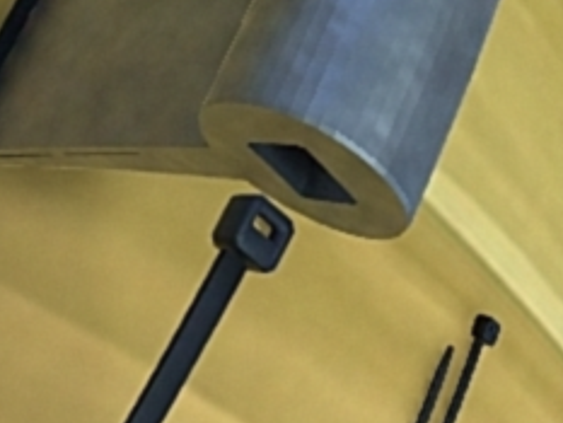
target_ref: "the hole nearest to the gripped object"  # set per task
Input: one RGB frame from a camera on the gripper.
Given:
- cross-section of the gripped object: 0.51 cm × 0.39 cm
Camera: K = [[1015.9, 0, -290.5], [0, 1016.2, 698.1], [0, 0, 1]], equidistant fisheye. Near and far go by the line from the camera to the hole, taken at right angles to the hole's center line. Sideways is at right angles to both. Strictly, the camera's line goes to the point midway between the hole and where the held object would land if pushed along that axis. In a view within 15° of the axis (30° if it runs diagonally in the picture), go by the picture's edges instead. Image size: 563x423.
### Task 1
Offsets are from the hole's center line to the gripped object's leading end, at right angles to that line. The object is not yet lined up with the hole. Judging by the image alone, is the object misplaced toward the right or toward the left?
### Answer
Toward the left

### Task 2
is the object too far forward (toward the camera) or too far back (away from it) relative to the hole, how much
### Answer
too far forward, 4 mm

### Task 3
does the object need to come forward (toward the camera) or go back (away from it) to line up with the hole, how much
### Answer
back, 4 mm

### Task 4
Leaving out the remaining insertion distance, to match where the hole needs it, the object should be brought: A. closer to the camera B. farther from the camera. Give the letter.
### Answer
B

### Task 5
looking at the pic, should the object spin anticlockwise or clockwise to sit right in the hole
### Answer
clockwise

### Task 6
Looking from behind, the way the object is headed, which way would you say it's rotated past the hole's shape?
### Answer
Counterclockwise.

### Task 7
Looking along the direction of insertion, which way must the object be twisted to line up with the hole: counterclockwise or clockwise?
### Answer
clockwise

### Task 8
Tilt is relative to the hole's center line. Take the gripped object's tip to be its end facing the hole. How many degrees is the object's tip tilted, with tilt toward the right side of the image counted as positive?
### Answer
2°
